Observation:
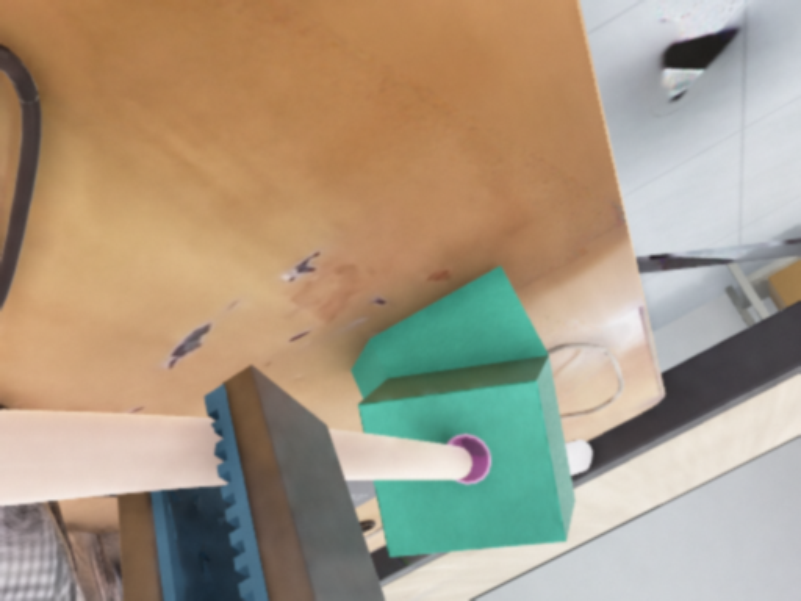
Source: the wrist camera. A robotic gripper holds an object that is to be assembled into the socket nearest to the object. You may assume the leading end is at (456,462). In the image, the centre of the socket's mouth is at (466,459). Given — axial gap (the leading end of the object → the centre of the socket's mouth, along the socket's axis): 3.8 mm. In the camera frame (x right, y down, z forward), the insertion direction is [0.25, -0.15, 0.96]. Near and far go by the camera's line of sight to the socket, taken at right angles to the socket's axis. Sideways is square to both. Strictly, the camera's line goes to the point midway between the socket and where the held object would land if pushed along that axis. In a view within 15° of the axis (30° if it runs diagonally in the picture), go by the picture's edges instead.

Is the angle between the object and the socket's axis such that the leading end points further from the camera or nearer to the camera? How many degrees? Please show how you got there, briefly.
Leading end at (456,462)
50 mm back along its center line: (412,464)
If it were straight, that would be at (420,520)
The difference has a component of 38.7 px nearer to the camera
At about 3.33 px/mm, that's 38.7 / 3.33 = 11.6 mm
Its tail end leans asin(11.6 / 50) = 13° that way, so its leading end points further from the camera
Answer: further, 13°

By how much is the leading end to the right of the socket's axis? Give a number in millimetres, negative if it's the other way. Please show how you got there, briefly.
Leading end at (456,462), socket at (466,459)
Gap along the axis ≈ 3.8 mm
Pushed straight in, it lands at (458,459)
Its miss has a component of 7.1 px to the left
Scale that way ≈ 3.06 px/mm
Offset = 7.1 / 3.06 = 2.3 mm
Answer: -2.3

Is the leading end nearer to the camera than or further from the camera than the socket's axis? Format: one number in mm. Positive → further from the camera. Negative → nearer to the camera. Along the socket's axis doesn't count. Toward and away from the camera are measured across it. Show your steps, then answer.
Leading end at (456,462), socket at (466,459)
Gap along the axis ≈ 3.8 mm
Pushed straight in, it lands at (458,459)
Its miss has a component of 4.3 px further from the camera
Scale that way ≈ 2.83 px/mm
Offset = 4.3 / 2.83 = 1.5 mm
Answer: 1.5

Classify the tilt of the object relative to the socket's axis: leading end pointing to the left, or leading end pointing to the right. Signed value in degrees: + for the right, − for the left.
11

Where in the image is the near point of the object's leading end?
(465,449)

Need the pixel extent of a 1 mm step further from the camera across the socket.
2.8

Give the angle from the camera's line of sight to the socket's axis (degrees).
21°
